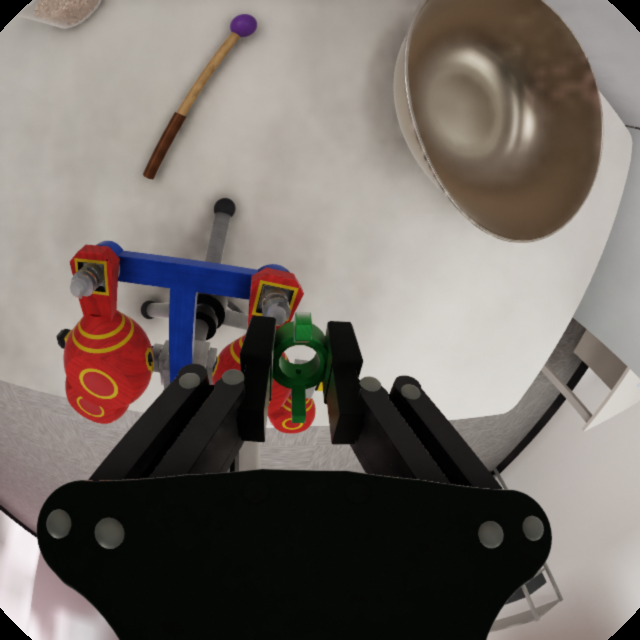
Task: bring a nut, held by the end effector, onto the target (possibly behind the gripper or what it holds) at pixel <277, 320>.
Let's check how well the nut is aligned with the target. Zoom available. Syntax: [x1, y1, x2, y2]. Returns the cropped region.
[220, 260, 390, 430]
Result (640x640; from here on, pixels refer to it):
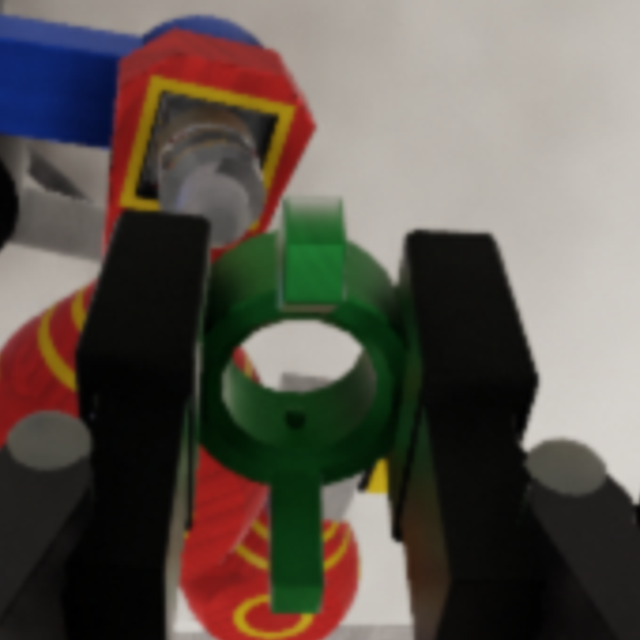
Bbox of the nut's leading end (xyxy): [187, 226, 402, 414]
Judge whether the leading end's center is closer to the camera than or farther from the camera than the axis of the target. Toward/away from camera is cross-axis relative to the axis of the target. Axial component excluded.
Closer
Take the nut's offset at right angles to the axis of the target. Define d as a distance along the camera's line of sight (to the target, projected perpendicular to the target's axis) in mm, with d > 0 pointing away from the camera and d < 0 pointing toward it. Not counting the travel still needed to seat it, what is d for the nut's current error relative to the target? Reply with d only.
-1.4
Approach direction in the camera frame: [-0.16, -0.53, 0.83]
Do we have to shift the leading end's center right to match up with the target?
No
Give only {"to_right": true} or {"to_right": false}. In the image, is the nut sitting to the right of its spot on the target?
{"to_right": true}
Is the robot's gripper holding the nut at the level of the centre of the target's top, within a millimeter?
No
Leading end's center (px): (295, 324)
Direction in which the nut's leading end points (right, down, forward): [-0.10, -0.41, 0.91]
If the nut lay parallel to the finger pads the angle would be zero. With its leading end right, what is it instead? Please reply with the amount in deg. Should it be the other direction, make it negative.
-1
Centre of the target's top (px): (214, 227)
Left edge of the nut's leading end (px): (188, 335)
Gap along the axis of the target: 18.8 mm
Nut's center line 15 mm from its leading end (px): (302, 426)
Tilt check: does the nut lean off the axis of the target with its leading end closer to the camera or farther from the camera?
Farther
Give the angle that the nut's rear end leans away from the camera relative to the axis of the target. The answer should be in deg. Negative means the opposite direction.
-9
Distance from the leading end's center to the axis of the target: 6.2 mm
